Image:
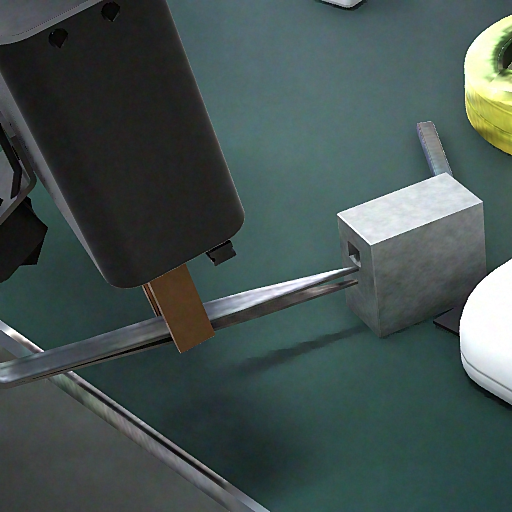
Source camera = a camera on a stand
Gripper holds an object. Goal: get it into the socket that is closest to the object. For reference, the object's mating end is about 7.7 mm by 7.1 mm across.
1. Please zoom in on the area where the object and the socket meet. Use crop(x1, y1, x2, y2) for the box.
crop(290, 210, 420, 340)
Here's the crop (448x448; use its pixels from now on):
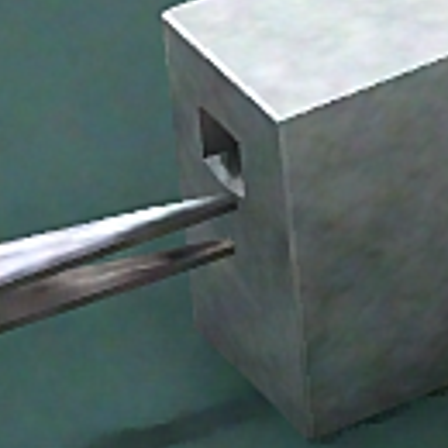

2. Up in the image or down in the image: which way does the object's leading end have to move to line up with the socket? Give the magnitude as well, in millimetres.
up, 7.1 mm

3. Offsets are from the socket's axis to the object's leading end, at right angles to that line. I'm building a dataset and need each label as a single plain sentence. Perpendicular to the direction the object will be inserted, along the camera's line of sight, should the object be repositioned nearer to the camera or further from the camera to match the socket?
It should be repositioned further from the camera.

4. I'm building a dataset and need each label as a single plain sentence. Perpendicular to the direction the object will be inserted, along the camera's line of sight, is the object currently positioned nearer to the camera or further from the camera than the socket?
It is positioned nearer to the camera.

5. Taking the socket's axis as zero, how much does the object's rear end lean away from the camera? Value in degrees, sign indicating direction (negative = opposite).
2

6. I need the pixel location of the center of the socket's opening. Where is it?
(221, 153)

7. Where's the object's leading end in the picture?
(233, 223)

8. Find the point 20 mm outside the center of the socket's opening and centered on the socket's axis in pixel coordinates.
(49, 220)

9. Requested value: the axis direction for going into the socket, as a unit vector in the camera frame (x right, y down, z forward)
[0.89, -0.34, 0.31]

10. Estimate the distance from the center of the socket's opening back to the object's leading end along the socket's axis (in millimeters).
2.4 mm

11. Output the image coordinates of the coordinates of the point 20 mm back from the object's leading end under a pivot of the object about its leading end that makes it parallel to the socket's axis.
(60, 290)

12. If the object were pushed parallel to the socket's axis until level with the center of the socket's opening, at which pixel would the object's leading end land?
(253, 215)
